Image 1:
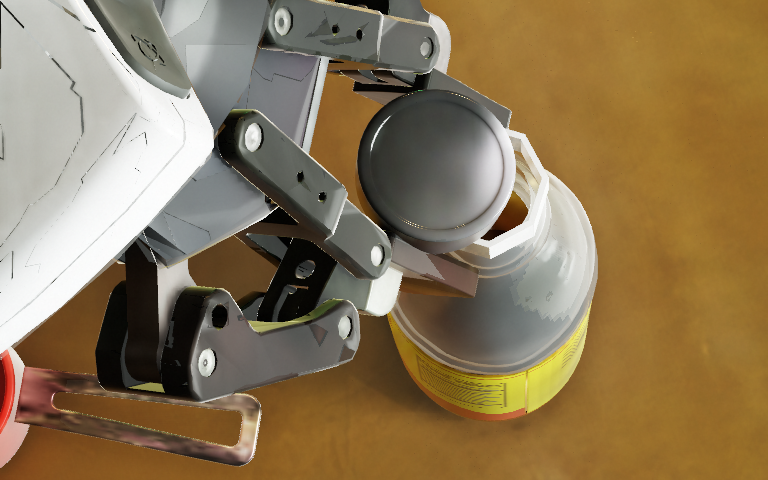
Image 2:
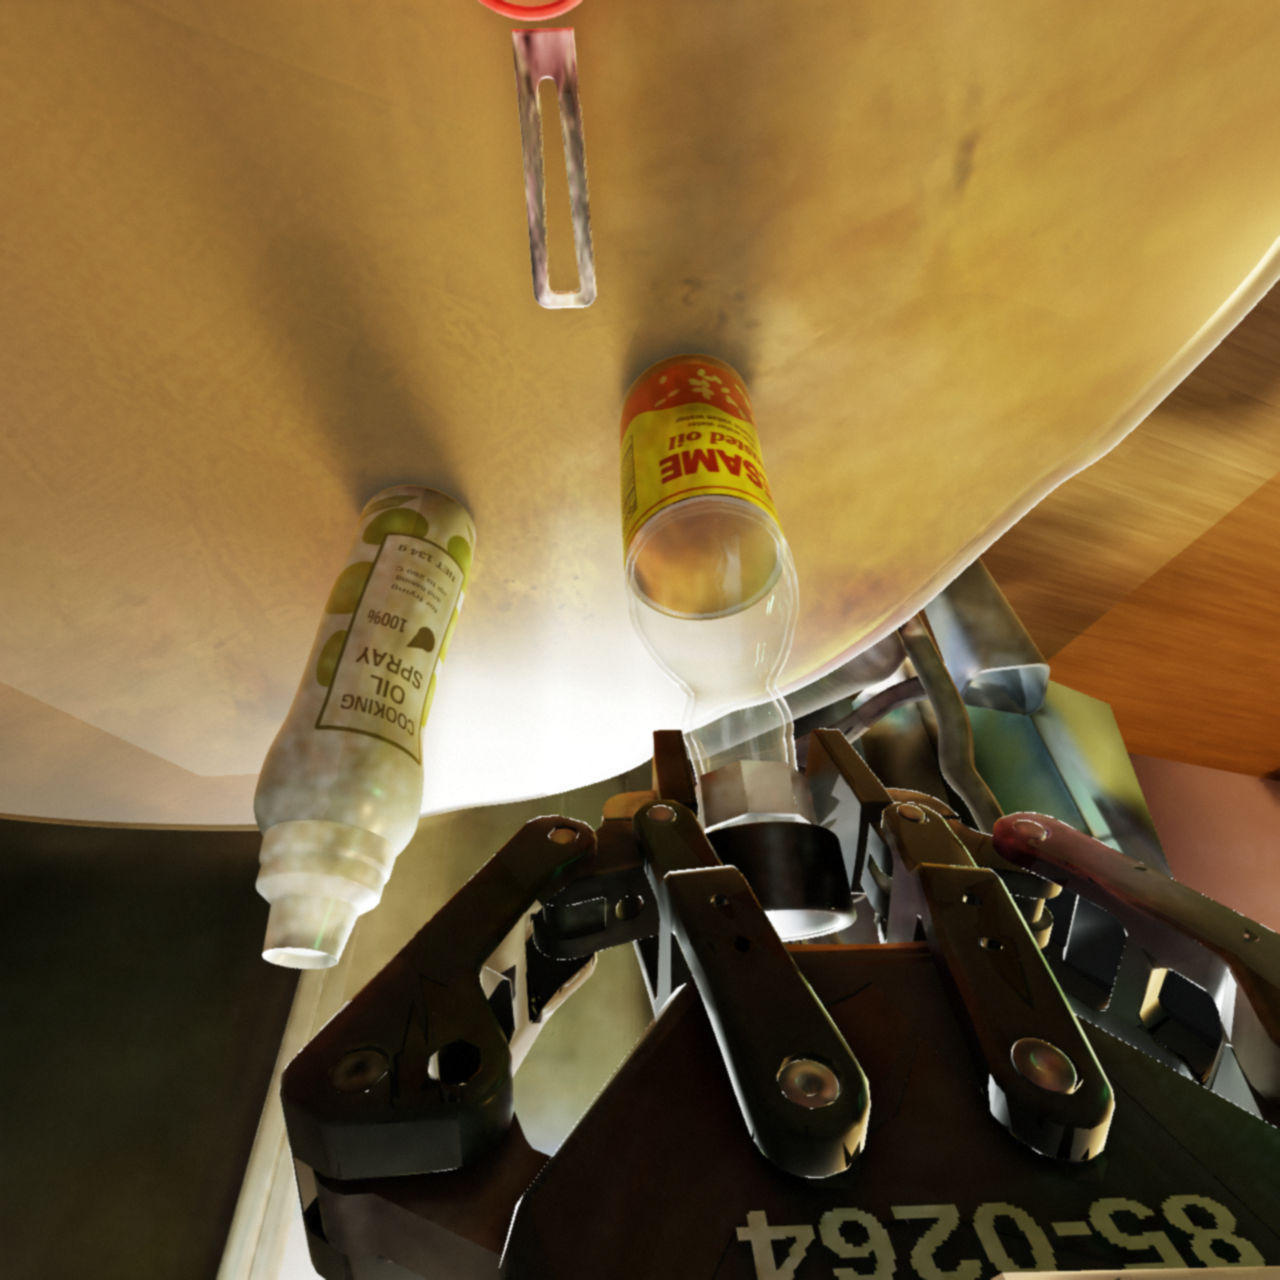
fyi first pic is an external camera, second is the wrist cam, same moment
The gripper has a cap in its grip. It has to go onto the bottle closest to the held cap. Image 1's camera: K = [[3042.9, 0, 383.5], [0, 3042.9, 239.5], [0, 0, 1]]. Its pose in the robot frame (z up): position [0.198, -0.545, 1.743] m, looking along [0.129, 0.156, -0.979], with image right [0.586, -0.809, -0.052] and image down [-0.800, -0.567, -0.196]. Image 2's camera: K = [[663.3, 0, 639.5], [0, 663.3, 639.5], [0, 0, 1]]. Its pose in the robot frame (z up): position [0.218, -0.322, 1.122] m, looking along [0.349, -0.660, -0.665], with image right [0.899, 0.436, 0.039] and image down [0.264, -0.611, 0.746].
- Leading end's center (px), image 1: x=431, y=179
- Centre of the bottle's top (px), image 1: x=482, y=183
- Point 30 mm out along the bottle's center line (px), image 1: x=480, y=154
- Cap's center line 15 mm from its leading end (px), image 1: x=436, y=166
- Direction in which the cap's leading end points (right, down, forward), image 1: [-0.07, 0.17, 0.98]
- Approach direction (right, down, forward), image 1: [0.05, 0.20, 0.98]
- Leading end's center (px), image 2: x=758, y=846
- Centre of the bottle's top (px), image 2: x=757, y=840
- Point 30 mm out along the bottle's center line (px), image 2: x=780, y=974
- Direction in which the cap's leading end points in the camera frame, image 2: [-0.04, -0.82, 0.57]
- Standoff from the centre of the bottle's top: 7 mm
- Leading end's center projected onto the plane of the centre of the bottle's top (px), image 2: x=753, y=818
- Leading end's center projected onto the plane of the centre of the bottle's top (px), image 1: x=432, y=185
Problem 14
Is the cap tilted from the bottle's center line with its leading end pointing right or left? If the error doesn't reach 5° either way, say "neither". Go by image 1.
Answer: Left
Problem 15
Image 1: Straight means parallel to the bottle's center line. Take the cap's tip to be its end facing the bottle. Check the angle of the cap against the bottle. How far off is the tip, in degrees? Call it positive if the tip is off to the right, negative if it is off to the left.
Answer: -7°
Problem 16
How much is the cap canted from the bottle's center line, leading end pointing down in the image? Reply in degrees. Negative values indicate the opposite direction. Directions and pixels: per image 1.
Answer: -1
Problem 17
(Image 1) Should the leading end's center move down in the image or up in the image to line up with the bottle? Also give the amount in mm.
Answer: 0 mm
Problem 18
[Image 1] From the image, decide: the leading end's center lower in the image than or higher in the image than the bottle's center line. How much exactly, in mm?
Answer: 0 mm
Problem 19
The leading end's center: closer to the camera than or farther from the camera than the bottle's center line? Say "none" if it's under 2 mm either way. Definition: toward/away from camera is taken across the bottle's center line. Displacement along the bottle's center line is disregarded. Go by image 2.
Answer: Closer
